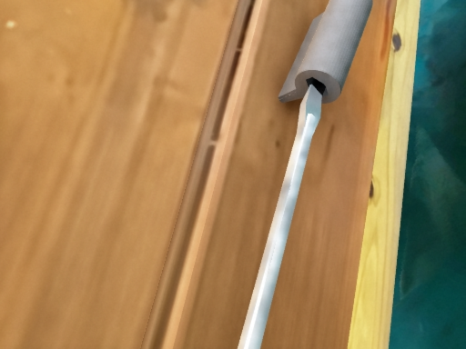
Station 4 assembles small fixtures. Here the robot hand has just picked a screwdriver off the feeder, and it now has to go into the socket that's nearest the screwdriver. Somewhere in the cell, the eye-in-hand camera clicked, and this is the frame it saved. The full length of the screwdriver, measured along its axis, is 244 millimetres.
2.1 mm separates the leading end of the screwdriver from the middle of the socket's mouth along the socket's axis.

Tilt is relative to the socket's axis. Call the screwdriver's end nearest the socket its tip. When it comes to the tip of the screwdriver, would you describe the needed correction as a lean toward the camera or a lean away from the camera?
Toward

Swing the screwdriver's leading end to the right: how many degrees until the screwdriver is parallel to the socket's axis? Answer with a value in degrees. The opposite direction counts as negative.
+5.2

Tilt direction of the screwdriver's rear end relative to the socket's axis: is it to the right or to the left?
right

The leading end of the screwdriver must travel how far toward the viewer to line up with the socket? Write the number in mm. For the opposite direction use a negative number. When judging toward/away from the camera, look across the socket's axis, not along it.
-1

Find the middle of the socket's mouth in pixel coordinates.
(317, 87)

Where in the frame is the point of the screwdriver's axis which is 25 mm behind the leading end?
(304, 135)

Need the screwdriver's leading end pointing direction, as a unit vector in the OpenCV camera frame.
[0.29, -0.80, 0.53]

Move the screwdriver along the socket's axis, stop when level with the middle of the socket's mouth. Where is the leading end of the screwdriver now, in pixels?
(317, 86)

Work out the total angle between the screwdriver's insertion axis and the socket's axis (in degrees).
8.0
